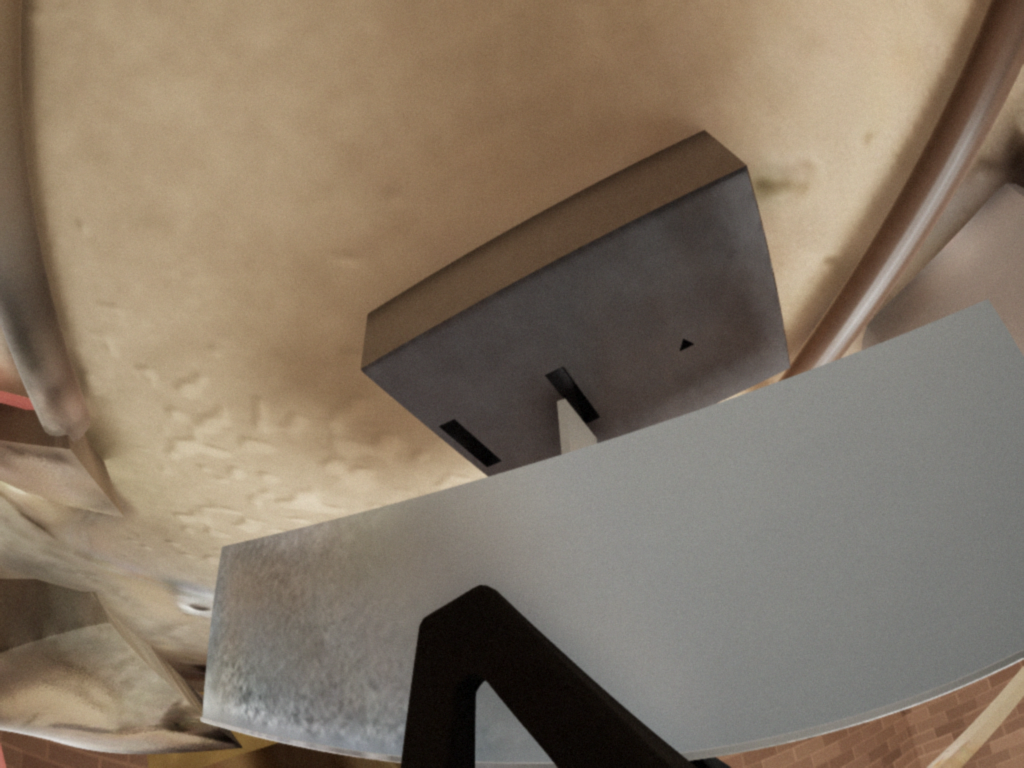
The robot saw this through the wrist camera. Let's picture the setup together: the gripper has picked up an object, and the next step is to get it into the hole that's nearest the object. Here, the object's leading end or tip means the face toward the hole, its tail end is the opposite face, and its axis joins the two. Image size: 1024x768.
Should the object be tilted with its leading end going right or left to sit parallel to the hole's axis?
left
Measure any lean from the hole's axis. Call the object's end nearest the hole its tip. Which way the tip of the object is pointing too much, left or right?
It points too much to the right.
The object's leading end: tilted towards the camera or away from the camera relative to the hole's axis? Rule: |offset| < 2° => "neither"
towards
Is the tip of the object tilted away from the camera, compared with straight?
No
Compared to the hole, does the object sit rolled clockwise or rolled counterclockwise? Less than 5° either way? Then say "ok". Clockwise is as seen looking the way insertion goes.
ok
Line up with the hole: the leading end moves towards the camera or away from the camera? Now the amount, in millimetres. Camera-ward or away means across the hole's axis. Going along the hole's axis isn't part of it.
9 mm towards
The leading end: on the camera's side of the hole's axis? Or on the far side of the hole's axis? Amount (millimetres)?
9 mm to the far side
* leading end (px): (577, 420)
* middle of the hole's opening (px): (574, 397)
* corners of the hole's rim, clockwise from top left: (544, 375), (562, 366), (600, 417), (584, 424)
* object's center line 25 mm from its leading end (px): (586, 495)
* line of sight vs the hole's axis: 50°
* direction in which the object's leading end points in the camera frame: [-0.03, -0.78, 0.62]
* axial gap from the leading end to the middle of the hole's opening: 2 mm
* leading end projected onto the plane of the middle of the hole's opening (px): (576, 415)
